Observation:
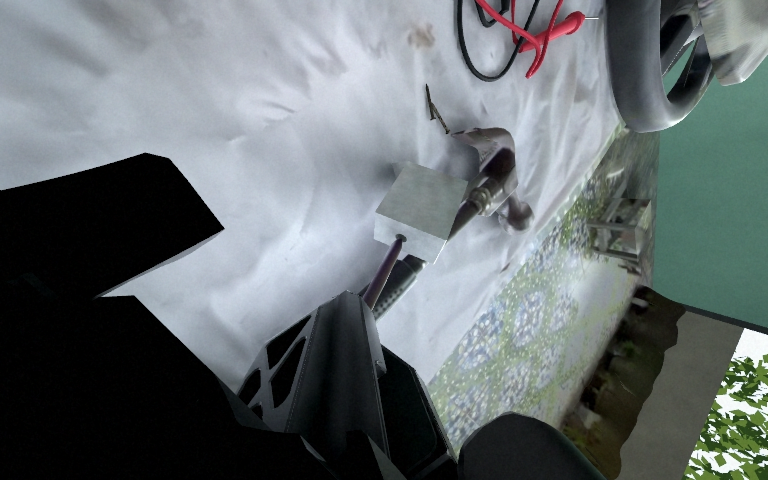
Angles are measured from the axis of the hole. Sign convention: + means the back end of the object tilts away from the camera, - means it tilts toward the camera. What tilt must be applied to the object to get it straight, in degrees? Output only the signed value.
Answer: +5.4
